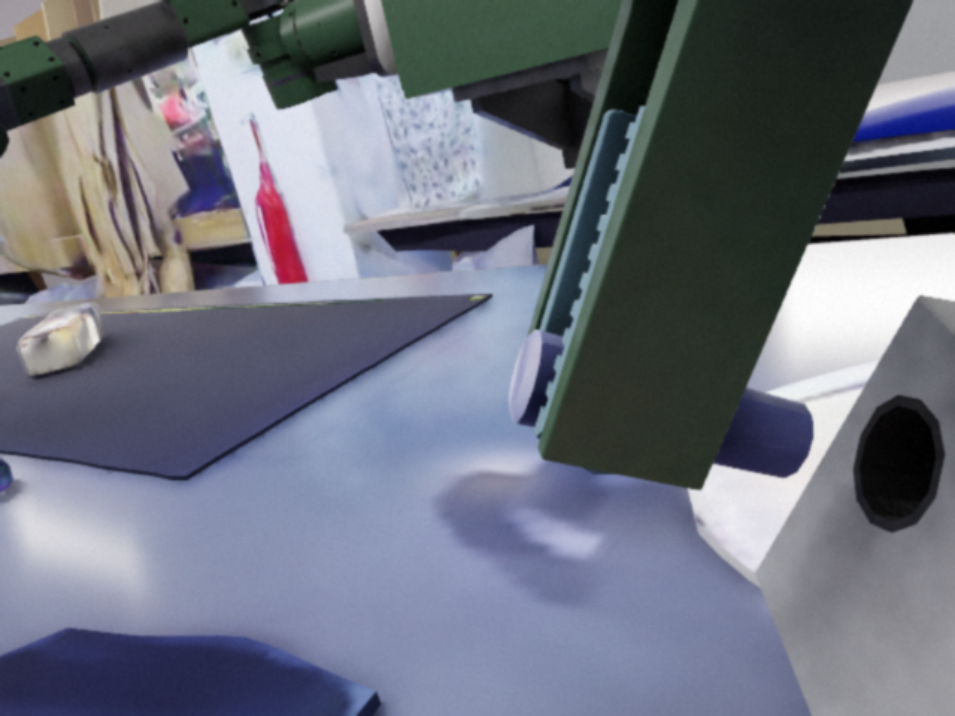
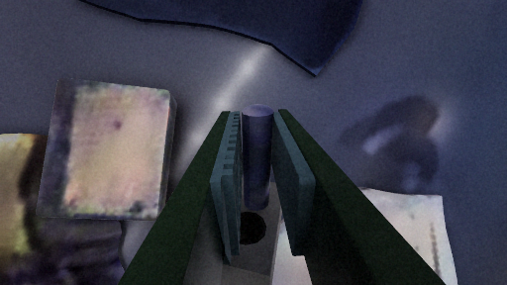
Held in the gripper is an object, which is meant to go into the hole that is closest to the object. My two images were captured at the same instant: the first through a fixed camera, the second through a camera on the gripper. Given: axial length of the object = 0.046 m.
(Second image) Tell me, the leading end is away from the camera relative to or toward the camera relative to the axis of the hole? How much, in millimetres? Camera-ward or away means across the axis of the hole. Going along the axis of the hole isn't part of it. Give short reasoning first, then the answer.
The second image: leading end at (256, 202), hole at (246, 226)
The first image: leading end at (794, 440), hole at (894, 463)
Let g be the gap along the axis, d the offset away from the second image's camera, and s the offset to the right in the second image
s ≈ 4.5 mm
In the second image it looks 10.5 mm out along the axis: 0.71 g + 0.7 d - 0.02 s = 10.5
In the first image it looks -1.3 mm across the axis (down is positive): 0.92 d - 0.4 s = -1.3
Solving: g = 14.4 mm, d = 0.5 mm
=> away, 0.5 mm

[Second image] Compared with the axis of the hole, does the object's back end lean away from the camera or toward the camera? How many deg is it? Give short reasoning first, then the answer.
Leading end at (256, 202)
30 mm back along its center line: (256, 146)
If it were straight, that would be at (258, 144)
The difference has a component of 2.2 px toward the camera
At about 0.87 px/mm, that's 2.2 / 0.87 = 2.5 mm
Its back end leans asin(2.5 / 30) = 5° that way, so its leading end points away from the camera
=> toward, 5°

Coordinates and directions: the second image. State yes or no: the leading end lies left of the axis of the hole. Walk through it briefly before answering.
Leading end at (256, 202), hole at (246, 226)
Gap along the axis ≈ 14.3 mm
Pushed straight in, it lands at (255, 225)
Its miss has a component of 9.0 px right
Scale that way ≈ 1.98 px/mm
Offset = 9.0 / 1.98 = 4.5 mm
=> no

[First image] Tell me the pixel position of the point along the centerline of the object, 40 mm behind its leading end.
(558, 388)

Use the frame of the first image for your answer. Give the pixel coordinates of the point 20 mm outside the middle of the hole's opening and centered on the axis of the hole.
(774, 446)

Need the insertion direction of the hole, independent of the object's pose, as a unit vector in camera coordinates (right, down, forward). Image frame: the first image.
[0.98, 0.15, 0.11]

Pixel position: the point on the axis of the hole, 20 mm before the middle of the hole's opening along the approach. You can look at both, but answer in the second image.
(247, 193)

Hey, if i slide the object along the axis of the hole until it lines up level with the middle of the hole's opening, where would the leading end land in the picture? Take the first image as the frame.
(877, 452)

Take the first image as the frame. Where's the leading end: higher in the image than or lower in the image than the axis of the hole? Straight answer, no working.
higher
